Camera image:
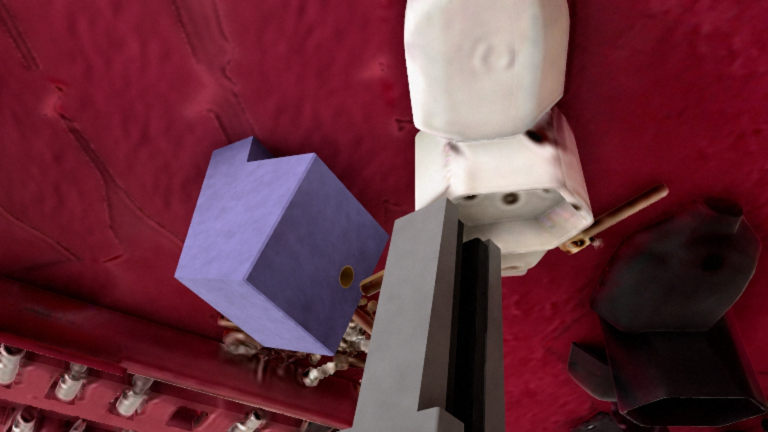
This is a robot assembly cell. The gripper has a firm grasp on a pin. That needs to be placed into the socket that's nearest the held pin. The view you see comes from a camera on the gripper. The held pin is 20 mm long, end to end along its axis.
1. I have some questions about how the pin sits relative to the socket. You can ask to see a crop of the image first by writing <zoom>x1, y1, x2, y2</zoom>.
<zoom>300, 240, 400, 340</zoom>
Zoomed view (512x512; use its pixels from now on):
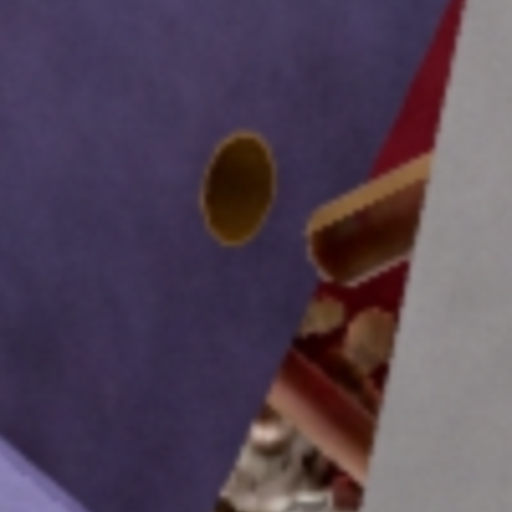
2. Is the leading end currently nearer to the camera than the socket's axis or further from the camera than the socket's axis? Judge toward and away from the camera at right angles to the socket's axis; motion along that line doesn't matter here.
nearer
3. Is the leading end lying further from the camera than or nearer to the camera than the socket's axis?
nearer
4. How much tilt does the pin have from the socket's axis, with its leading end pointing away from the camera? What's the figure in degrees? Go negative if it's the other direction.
-13
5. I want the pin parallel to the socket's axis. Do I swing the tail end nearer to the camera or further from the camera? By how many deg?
13 deg nearer
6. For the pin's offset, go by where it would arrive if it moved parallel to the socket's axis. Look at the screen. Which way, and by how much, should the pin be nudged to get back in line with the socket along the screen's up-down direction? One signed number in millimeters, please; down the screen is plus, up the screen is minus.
-3 mm
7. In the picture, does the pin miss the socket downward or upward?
It misses downward in the picture.
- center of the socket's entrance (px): (239, 188)
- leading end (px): (319, 254)
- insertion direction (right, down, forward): [-0.75, 0.04, 0.65]
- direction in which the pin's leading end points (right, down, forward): [-0.82, 0.42, 0.38]
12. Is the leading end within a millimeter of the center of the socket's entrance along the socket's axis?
no
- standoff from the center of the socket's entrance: 7 mm
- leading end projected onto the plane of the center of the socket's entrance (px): (204, 248)
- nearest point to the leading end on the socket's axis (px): (354, 192)
